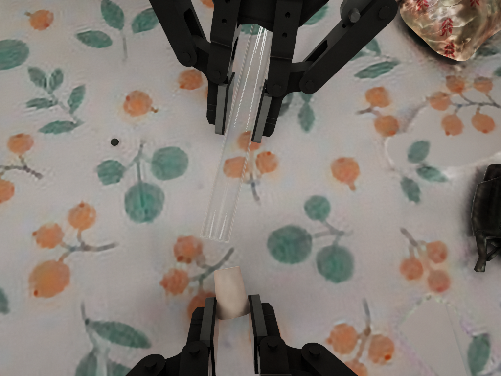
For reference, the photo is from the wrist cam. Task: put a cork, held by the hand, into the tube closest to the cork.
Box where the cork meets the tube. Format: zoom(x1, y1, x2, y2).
zoom(180, 210, 310, 340)
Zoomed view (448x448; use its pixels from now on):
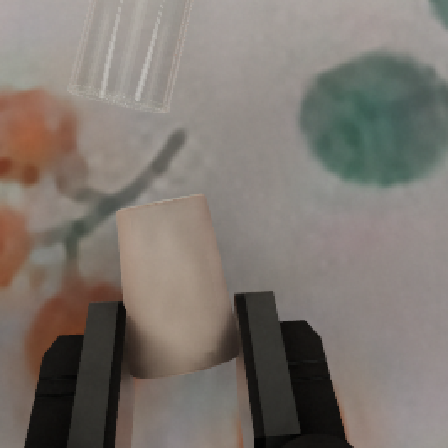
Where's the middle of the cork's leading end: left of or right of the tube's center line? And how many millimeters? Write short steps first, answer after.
Leading end at [160, 201], tube at [117, 102]
Gap along the axis ≈ 15.7 mm
Pushed straight in, it lands at [180, 112]
Its miss has a component of 63.1 px right
Scale that way ≈ 5.43 px/mm
Offset = 63.1 / 5.43 = 11.6 mm
=> right, 11.6 mm
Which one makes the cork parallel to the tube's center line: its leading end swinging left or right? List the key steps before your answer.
Leading end at [160, 201]
20 mm back along its center line: [179, 320]
If it were straight, that would be at [134, 320]
The difference has a component of 43.6 px right
At about 5.83 px/mm, that's 43.6 / 5.83 = 7.5 mm
Its rear end leans asin(7.5 / 20) = 22° that way, so its leading end points left
=> right
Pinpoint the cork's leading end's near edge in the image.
[161, 202]
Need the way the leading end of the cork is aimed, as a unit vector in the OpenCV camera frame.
[-0.18, -0.96, 0.23]
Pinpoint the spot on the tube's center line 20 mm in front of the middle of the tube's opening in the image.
[92, 210]
